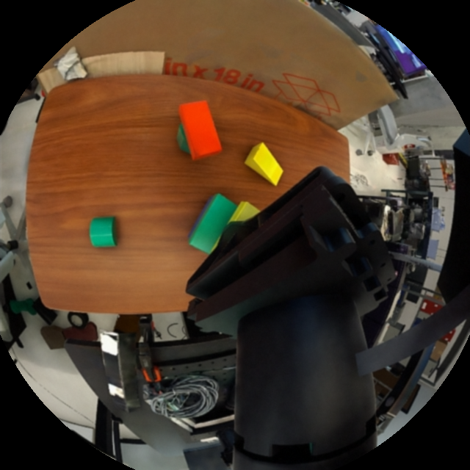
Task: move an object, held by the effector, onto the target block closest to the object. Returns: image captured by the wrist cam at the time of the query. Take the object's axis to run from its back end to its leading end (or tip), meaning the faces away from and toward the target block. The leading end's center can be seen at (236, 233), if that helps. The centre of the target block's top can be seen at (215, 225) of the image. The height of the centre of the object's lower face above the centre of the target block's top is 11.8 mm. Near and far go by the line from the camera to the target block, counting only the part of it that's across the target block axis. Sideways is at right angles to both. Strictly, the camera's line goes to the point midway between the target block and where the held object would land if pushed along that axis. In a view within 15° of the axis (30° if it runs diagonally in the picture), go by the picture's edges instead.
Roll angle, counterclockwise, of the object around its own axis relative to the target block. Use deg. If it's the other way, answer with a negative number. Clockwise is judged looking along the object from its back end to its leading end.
-0.9

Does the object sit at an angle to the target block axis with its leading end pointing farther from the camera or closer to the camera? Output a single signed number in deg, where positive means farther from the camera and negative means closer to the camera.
0.9

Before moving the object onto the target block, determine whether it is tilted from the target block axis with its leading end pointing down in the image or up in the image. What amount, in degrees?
3.0° up

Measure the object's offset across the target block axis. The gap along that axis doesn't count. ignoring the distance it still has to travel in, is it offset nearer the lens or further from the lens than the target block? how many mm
further from the lens, 21 mm

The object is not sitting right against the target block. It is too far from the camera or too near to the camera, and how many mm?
Too far from the camera, by 21 mm.
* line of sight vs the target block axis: 17.4°
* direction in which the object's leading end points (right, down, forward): [-0.35, -0.21, 0.91]
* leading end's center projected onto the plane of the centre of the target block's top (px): (232, 232)
